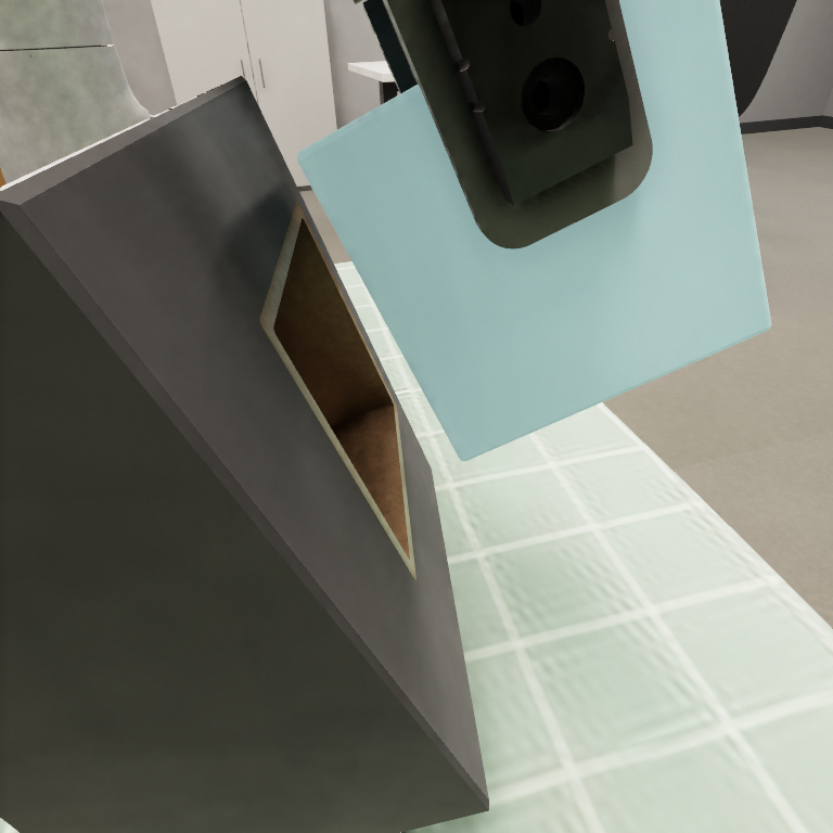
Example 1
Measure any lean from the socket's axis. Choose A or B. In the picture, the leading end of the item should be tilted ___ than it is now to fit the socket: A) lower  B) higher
B
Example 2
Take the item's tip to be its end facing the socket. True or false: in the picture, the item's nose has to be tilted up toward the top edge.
True
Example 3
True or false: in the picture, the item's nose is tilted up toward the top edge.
False
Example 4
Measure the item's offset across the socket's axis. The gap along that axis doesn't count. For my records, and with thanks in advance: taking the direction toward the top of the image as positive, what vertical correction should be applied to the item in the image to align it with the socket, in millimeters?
-14 mm
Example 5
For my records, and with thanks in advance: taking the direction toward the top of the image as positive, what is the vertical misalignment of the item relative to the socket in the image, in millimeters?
+14 mm
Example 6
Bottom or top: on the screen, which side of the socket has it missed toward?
top
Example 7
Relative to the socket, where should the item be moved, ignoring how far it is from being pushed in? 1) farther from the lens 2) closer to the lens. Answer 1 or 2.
1
